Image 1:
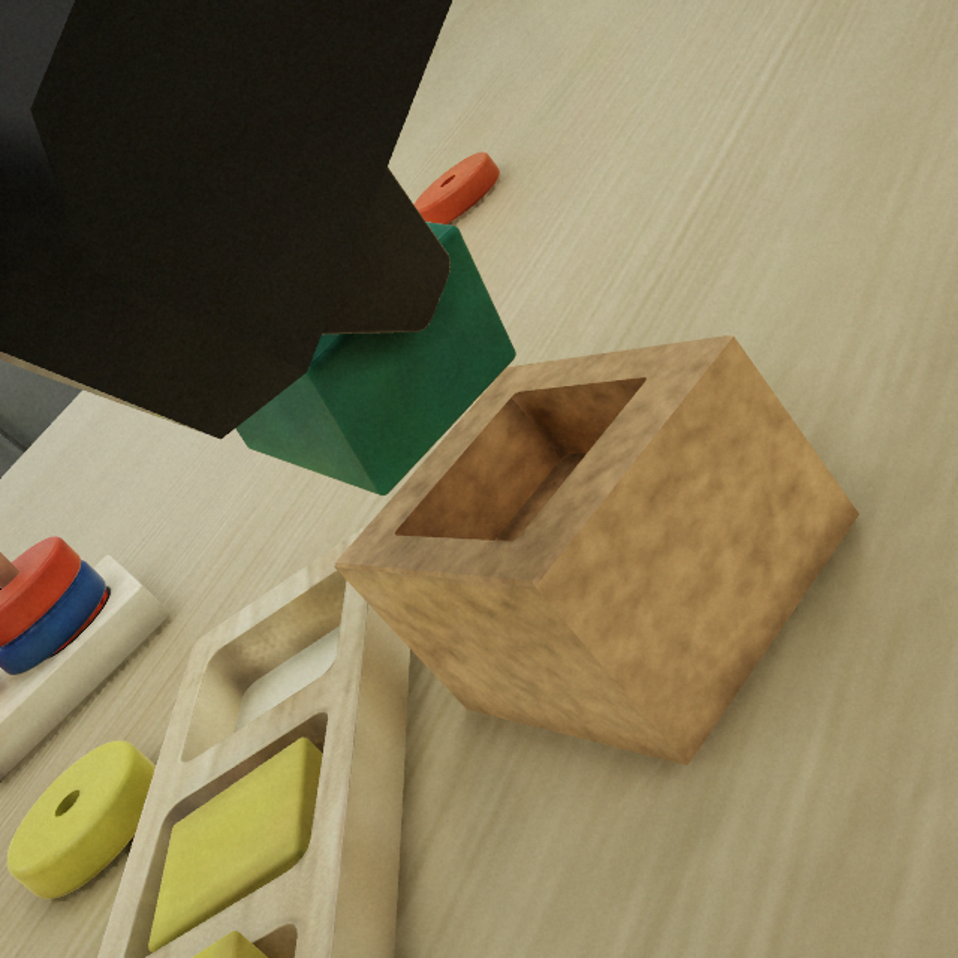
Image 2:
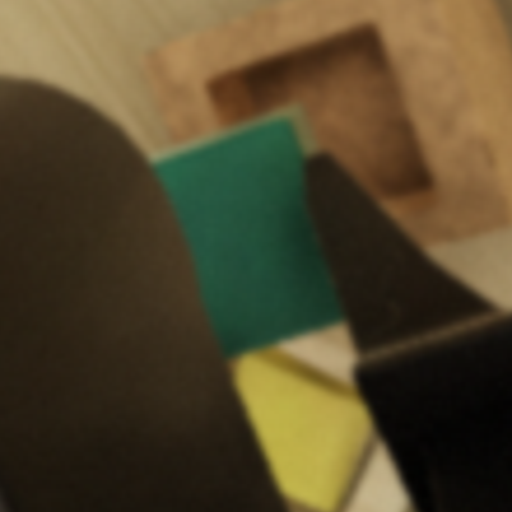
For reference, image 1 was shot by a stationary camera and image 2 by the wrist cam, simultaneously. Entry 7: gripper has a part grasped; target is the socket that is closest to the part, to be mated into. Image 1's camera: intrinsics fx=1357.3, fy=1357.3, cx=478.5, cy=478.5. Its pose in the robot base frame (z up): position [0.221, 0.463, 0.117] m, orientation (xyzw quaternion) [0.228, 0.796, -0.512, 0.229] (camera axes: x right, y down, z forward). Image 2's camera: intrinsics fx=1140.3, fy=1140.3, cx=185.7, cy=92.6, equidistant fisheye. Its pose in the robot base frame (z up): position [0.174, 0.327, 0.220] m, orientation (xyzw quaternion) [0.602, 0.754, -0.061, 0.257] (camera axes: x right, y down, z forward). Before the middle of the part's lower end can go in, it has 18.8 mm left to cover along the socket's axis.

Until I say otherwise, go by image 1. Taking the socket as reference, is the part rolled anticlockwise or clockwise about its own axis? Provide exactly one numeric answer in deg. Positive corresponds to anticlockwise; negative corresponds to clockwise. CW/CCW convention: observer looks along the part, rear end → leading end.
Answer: 0
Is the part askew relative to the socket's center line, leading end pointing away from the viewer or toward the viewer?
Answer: Away
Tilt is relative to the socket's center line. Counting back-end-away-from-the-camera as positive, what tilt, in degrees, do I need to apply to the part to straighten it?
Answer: 17 degrees
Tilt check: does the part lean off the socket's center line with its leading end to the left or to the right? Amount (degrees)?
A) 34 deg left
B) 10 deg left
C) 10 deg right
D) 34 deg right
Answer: B
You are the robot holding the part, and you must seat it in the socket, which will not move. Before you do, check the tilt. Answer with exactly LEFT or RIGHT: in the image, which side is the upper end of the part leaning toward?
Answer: RIGHT
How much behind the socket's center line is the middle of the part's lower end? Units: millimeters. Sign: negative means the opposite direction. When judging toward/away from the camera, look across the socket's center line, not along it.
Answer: 6.2
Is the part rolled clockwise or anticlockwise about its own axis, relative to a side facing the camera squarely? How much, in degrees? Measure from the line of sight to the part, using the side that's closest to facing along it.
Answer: Anticlockwise, 29 deg
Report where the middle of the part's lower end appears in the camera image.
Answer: (381, 404)
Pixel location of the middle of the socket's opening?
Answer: (515, 459)
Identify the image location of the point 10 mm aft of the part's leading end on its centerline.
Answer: (353, 355)
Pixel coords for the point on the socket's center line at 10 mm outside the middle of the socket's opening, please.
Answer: (477, 412)
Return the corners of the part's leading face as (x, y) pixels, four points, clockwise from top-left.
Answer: (247, 451), (376, 323), (521, 356), (386, 501)
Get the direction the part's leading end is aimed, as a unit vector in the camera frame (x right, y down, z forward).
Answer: [0.37, 0.70, 0.61]
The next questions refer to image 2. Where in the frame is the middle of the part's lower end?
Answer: (240, 223)
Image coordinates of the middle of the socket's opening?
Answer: (318, 140)
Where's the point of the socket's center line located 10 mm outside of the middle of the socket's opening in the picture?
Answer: (297, 155)
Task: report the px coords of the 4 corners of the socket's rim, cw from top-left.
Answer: (202, 80), (375, 20), (440, 205), (266, 250)
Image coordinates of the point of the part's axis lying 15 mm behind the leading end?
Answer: (227, 241)
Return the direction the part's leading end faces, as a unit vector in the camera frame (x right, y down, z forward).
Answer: [0.18, -0.08, 0.98]
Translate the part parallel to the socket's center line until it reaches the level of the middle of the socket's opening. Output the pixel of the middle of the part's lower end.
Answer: (284, 190)
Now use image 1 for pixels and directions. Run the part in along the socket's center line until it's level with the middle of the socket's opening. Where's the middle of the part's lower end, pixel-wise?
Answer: (454, 490)
